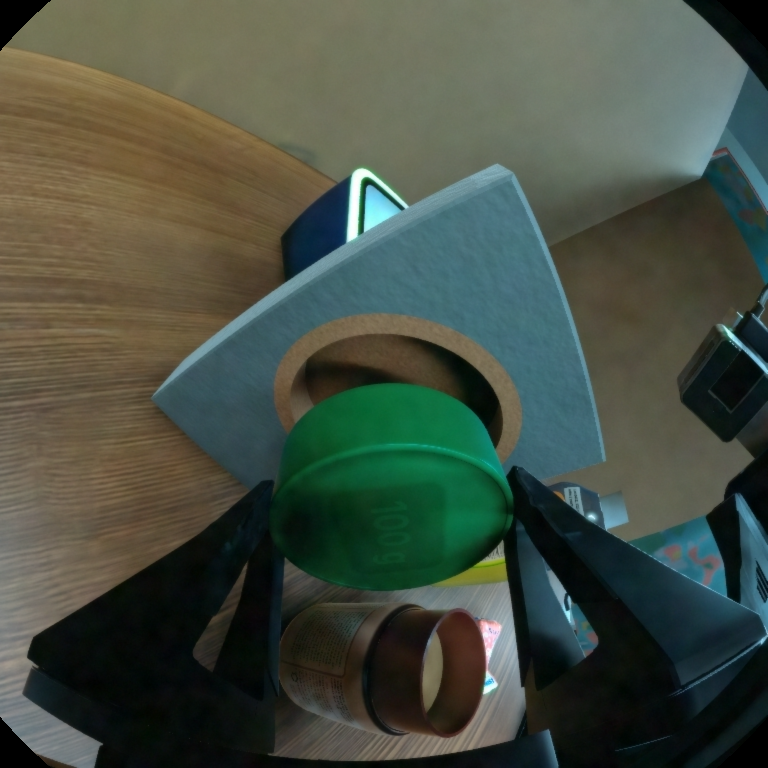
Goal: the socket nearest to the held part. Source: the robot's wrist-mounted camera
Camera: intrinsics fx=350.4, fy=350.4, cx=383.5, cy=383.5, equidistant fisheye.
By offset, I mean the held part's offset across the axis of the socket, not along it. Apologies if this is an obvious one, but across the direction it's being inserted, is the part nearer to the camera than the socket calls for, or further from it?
further
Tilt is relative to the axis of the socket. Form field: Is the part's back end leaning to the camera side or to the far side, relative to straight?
The back end leans 12° to the camera side.
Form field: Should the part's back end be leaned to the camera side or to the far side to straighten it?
The back end should be leaned 12° to the far side.
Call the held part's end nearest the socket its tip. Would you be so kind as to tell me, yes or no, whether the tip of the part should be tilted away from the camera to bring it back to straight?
No
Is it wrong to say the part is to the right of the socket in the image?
No
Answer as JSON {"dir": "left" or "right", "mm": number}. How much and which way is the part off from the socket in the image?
{"dir": "right", "mm": 1.8}
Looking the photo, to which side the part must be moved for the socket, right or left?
Left
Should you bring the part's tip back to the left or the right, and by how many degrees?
The right, 12°
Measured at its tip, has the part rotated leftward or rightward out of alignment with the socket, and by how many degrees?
Leftward, 12°
